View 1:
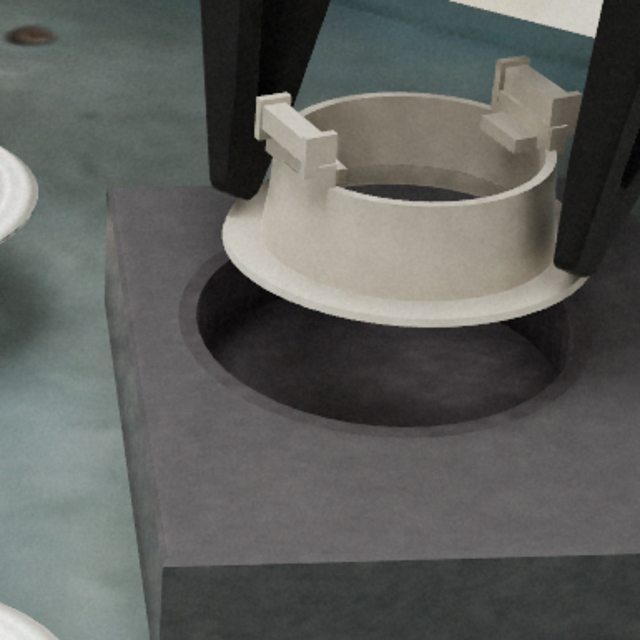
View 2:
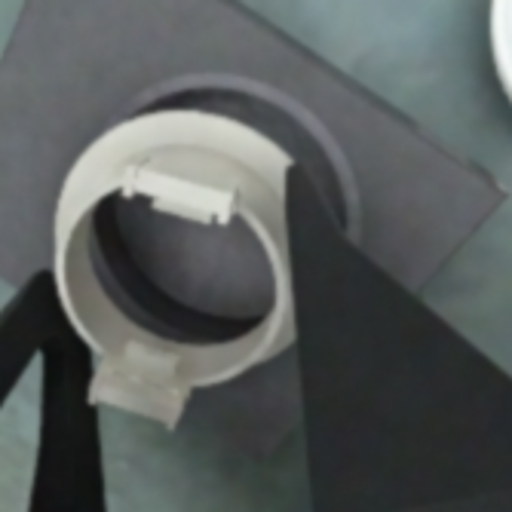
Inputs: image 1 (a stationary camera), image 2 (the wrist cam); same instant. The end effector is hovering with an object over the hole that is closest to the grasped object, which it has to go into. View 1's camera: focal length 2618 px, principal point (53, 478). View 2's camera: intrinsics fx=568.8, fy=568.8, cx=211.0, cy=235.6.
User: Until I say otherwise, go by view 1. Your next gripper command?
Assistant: Tilt the object's rear end 4.7° nearer to the camera, pivoting on its leading end. Shift the object 2.6 mm to the left. Then push it straight in.
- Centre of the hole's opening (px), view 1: (383, 320)
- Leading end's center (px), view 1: (407, 245)
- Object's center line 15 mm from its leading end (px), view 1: (414, 163)
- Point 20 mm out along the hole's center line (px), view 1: (393, 218)
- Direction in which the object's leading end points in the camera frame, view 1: [-0.01, 0.86, 0.52]
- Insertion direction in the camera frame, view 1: [-0.01, 0.81, 0.59]
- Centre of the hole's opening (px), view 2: (212, 222)
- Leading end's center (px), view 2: (188, 251)
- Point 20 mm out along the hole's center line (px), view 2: (187, 250)
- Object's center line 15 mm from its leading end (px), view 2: (170, 280)
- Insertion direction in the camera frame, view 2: [0.27, -0.31, 0.91]
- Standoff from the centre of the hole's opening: 14.6 mm
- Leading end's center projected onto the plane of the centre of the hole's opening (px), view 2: (206, 231)
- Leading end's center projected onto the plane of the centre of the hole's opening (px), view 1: (399, 319)
